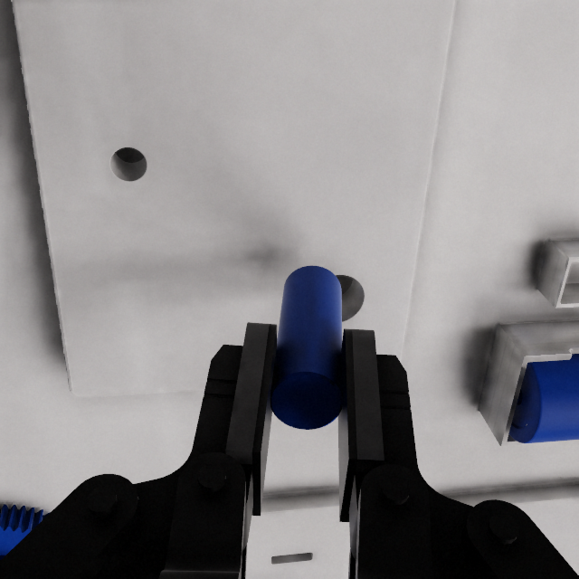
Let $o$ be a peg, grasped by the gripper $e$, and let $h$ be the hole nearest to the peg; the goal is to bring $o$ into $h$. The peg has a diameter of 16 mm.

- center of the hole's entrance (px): (336, 299)
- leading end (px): (312, 290)
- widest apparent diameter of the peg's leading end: 58 px
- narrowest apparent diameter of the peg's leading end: 50 px
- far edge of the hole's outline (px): (345, 320)
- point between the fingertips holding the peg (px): (307, 375)
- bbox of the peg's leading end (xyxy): [283, 264, 341, 314]
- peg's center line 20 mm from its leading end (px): (310, 329)
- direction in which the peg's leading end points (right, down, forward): [0.06, -0.50, 0.87]
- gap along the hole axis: 0.0119 m
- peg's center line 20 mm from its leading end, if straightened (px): (326, 329)
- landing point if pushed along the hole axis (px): (305, 269)
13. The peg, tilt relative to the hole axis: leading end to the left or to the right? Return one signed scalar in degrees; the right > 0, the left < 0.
11
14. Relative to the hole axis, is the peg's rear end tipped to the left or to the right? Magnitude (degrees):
11° left
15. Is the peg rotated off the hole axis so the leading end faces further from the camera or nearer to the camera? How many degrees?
5° further
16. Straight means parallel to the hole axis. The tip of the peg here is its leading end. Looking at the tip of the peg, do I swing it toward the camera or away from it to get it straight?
Toward
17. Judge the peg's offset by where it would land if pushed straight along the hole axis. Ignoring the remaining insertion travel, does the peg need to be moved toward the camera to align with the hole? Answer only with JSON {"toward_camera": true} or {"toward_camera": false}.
{"toward_camera": false}
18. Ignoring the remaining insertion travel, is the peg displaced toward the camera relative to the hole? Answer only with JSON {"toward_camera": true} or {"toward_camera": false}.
{"toward_camera": true}
